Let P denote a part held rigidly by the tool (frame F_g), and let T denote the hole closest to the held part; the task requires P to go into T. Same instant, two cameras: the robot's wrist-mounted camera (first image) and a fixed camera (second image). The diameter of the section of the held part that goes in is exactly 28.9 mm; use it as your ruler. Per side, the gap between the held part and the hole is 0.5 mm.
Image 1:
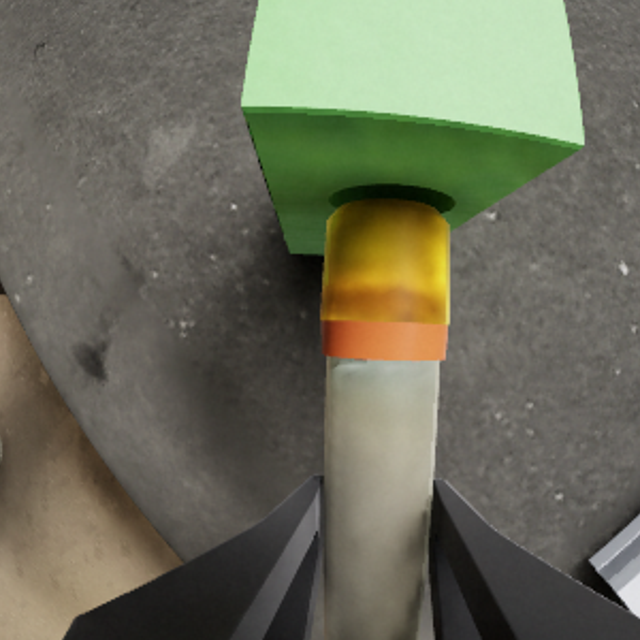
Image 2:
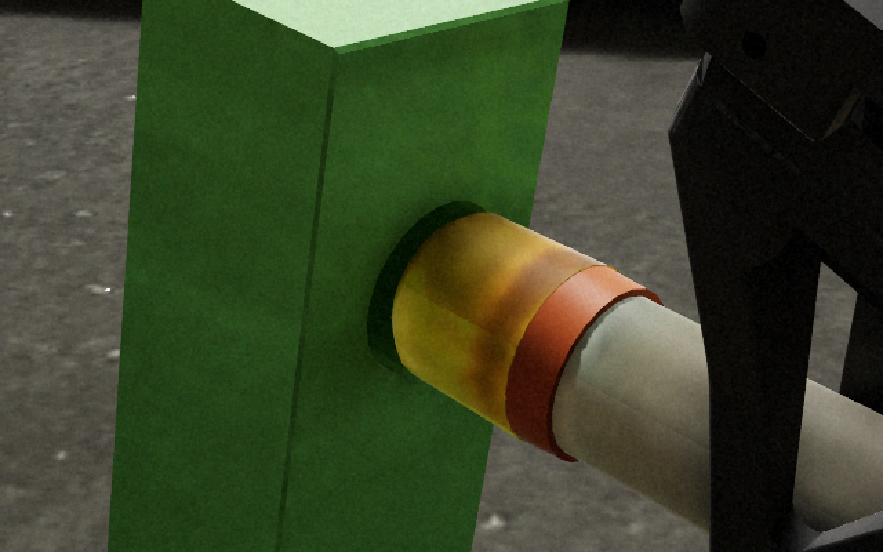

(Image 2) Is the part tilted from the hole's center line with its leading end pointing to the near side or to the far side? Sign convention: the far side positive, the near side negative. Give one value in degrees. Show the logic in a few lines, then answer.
If it were straight, the part would be seen about 57° from end-on
It's seen about 56° from end-on
Its back end leans 57 - 56 = 1° to the near side, so its leading end points to the far side
So: +1
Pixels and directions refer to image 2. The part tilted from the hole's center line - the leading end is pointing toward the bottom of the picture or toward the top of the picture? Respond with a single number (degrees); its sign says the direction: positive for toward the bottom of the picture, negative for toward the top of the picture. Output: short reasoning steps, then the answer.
Leading end at [444, 288]
50 mm back along its center line: [702, 426]
If it were straight, that would be at [703, 429]
The difference has a component of 2.6 px toward the top of the picture
At about 7.07 px/mm, that's 2.6 / 7.07 = 0.4 mm
Its back end leans asin(0.4 / 50) = 0° that way
So: 0
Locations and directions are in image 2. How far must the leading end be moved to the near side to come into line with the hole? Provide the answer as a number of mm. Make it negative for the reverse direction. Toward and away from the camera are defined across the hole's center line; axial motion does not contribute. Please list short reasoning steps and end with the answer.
Image 2: leading end at [444, 288], hole at [433, 288]
Image 1: leading end at [388, 213], hole at [392, 203]
Let g be the gap along the axis, d the offset away from image 2's camera, and s the offset downward in image 2
s ≈ -0.9 mm
In image 2 it looks 1.4 mm out along the axis: 0.83 g + 0.55 d = 1.4
In image 1 it looks -0.8 mm across the axis (right is positive): 0.73 d - 0.68 s = -0.8
Solving: g = 3.0 mm, d = -1.9 mm
So: -1.9
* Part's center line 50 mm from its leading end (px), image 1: [380, 429]
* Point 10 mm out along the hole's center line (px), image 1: [390, 244]
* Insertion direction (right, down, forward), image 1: [0.03, -1.00, 0.00]
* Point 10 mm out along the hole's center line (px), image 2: [480, 314]
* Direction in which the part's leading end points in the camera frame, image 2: [-0.73, -0.39, 0.56]
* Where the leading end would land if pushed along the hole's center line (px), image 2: [430, 280]
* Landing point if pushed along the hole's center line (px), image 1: [388, 201]
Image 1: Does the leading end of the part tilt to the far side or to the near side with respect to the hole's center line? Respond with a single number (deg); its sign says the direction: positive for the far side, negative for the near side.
+1
